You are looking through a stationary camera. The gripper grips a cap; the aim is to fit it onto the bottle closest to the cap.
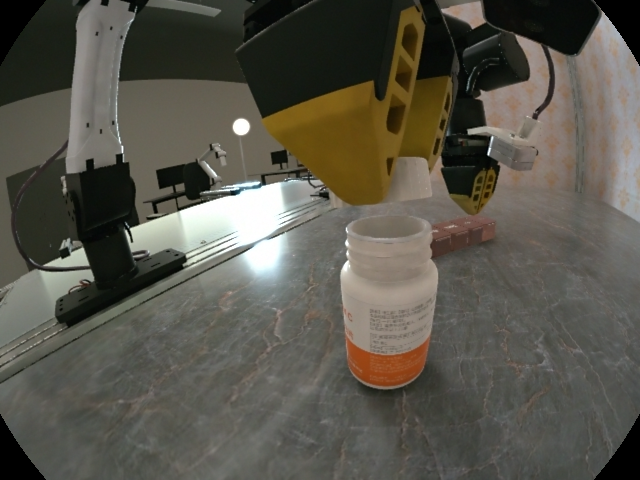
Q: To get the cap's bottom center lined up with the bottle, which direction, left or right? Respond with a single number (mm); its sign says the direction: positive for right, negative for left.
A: +2.4
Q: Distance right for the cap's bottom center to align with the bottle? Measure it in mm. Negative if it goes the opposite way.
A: +2.4
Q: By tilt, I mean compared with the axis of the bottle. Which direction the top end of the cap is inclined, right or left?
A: It is inclined to the left.
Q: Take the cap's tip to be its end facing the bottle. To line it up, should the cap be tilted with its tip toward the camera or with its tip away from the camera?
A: Tilt it 9° with its tip away from the camera.
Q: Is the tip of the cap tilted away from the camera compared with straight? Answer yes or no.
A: no
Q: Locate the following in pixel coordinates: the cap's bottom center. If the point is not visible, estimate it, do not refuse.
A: (381, 201)
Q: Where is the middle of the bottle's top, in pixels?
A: (388, 225)
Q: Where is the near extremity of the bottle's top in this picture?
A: (389, 240)
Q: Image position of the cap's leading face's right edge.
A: (431, 195)
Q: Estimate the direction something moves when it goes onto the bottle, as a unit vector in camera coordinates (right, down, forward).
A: [0.12, 0.94, 0.33]
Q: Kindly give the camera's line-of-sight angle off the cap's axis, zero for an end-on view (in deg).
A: 88°
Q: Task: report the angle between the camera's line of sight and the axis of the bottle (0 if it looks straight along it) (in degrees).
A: 73°
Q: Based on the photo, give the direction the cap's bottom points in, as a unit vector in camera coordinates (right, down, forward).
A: [0.14, 0.98, 0.16]
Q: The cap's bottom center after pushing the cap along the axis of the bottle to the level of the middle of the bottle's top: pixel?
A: (382, 224)
